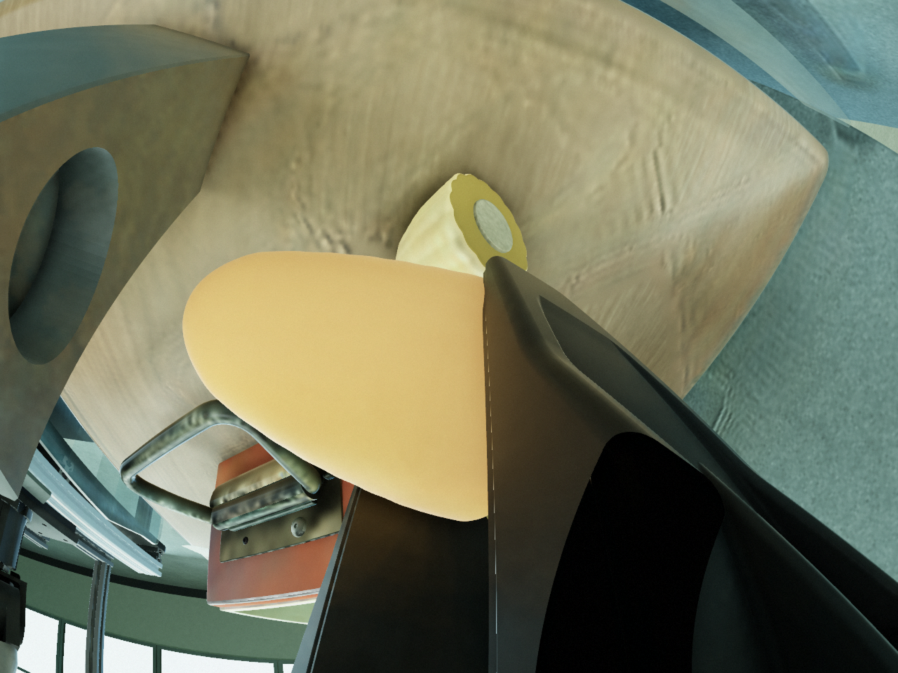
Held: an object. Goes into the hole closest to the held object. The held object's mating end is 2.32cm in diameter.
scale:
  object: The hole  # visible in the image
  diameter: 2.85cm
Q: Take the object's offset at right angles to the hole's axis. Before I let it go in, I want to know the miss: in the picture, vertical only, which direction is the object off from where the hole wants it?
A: Down

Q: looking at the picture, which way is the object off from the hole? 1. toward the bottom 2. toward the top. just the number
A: 1

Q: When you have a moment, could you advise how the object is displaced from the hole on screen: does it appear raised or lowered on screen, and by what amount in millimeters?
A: Lowered, 1 mm

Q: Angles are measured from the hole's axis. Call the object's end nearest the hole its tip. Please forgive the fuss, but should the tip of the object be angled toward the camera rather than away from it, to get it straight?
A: Yes

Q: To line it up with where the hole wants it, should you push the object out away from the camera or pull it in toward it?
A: Pull in

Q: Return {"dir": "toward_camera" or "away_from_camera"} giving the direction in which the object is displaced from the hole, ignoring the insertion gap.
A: {"dir": "away_from_camera"}

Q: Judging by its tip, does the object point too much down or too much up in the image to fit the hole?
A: up

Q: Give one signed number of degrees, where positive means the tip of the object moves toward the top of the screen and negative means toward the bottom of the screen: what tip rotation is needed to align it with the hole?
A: -2

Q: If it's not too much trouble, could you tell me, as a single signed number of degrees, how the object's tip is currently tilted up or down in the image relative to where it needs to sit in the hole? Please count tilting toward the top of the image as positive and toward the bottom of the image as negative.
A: +2°
